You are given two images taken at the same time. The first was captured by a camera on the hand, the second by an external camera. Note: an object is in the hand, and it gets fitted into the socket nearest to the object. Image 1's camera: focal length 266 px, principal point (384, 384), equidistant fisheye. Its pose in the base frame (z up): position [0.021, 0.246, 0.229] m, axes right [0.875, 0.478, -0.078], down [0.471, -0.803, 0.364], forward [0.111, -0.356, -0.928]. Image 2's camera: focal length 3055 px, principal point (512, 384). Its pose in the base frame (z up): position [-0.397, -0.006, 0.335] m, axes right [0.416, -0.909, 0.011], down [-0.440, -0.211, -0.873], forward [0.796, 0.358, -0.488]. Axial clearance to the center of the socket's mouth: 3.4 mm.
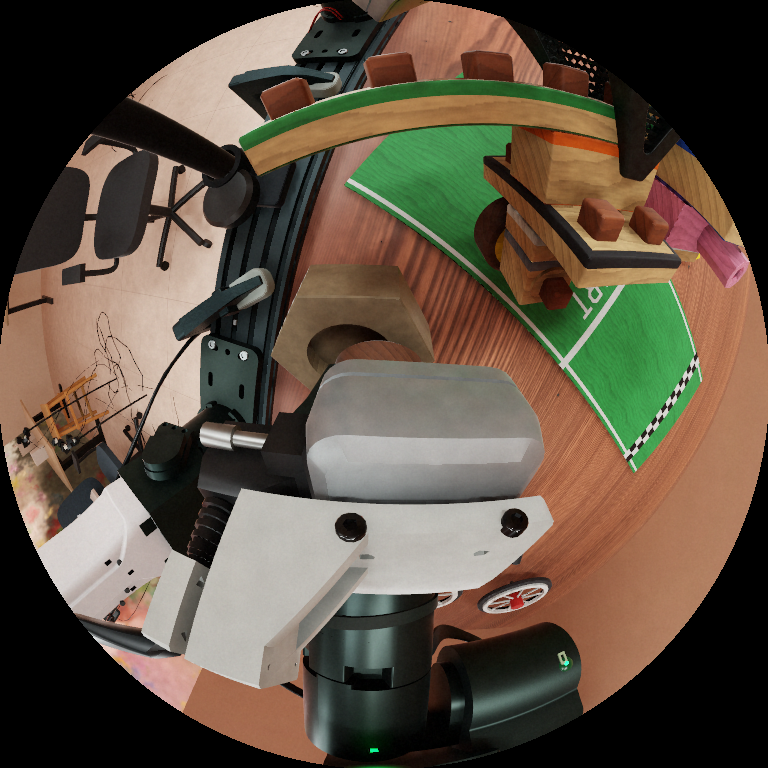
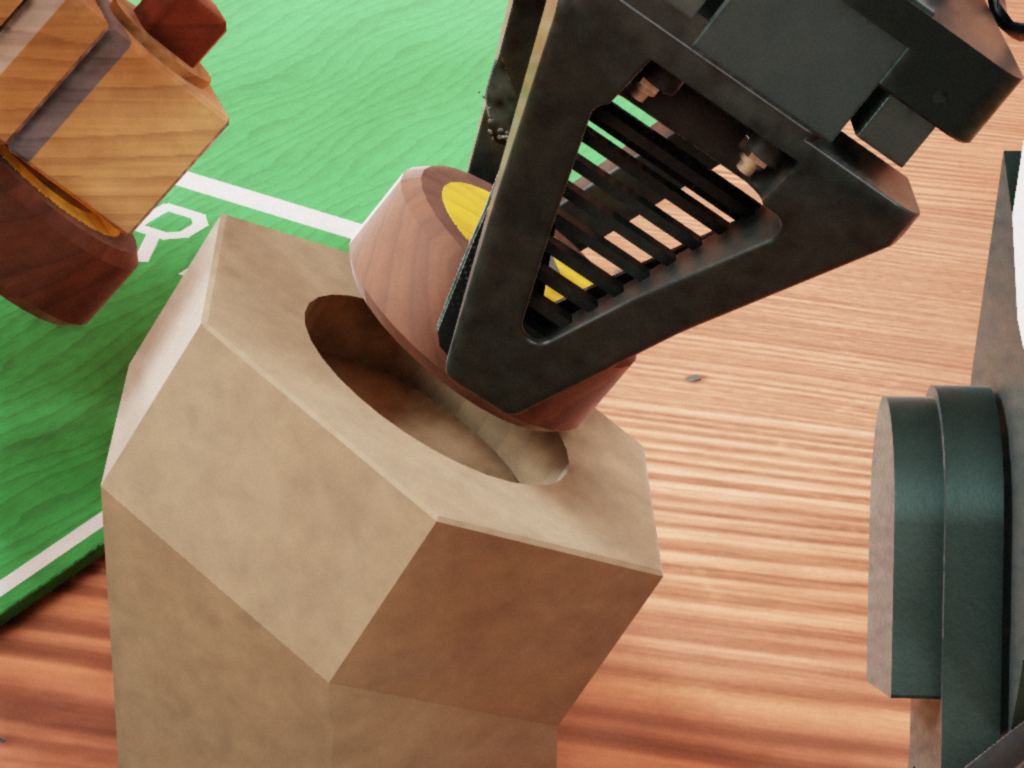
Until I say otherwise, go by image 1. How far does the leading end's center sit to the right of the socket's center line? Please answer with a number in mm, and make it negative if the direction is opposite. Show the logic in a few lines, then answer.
Leading end at (379, 366), socket at (350, 358)
Gap along the axis ≈ 3.4 mm
Pushed straight in, it lands at (379, 361)
Its miss has a component of 29.4 px to the right
Scale that way ≈ 1.67 px/mm
Offset = 29.4 / 1.67 = 17.6 mm
Final answer: 17.6
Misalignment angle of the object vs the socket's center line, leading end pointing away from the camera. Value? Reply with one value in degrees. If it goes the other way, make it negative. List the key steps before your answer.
If it were straight, the object would be seen about 49° from end-on
It's seen about 55° from end-on
Its back end leans 55 - 49 = 6° further from the camera, so its leading end points nearer to the camera
Final answer: -6
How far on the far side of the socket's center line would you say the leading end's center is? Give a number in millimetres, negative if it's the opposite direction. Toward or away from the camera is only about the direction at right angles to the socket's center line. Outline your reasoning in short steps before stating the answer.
Image 1: leading end at (379, 366), socket at (350, 358)
Image 2: leading end at (459, 339), socket at (438, 387)
Let g be the gap along the axis, d the offset away from image 1's camera, and s the offset to the right in image 1
s ≈ 17.6 mm
In image 1 it looks 2.6 mm out along the axis: 0.74 g + 0.67 d - 0.05 s = 2.6
In image 2 it looks -1.5 mm across the axis (right is positive): 0.99 d - 0.17 s = -1.5
Solving: g = 3.3 mm, d = 1.5 mm
Final answer: 1.5
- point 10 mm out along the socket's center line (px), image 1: (348, 371)
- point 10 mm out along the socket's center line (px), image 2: (468, 341)
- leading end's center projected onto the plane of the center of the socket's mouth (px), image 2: (449, 354)
